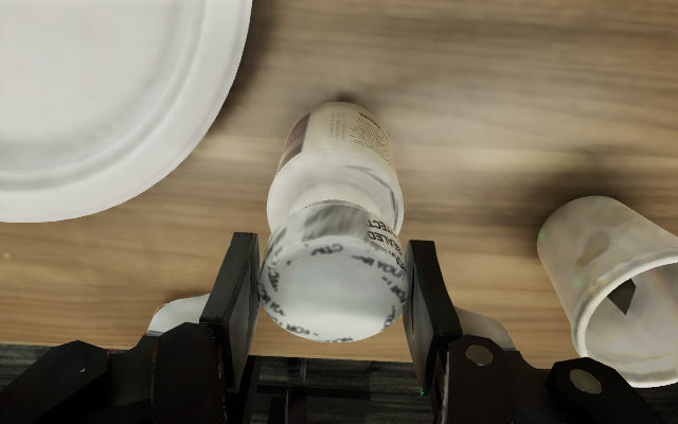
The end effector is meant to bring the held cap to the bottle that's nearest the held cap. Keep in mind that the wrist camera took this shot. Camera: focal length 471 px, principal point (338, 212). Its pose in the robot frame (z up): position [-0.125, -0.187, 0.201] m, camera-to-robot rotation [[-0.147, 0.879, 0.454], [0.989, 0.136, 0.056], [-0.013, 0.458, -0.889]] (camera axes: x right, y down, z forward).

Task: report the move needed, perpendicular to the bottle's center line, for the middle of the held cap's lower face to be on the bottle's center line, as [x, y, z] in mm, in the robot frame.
[-0.2, -0.2, 0.0]
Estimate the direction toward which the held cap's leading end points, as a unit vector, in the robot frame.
[-0.16, -0.02, -0.99]
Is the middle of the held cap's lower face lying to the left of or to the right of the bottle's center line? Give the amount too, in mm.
0.2 mm right
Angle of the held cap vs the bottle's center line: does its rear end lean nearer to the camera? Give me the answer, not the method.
No
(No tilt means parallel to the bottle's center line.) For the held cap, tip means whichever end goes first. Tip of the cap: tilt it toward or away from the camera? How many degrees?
Away, 9°
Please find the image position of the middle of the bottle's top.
(333, 246)
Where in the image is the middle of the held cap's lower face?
(334, 255)
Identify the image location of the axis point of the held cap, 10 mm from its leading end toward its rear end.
(333, 279)
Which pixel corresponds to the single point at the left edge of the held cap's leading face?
(266, 252)
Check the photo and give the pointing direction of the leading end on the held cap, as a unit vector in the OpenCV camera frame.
[0.02, -0.59, 0.80]
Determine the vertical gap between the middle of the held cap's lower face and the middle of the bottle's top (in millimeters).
4.1
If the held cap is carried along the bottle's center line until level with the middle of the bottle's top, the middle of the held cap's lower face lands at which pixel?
(334, 247)
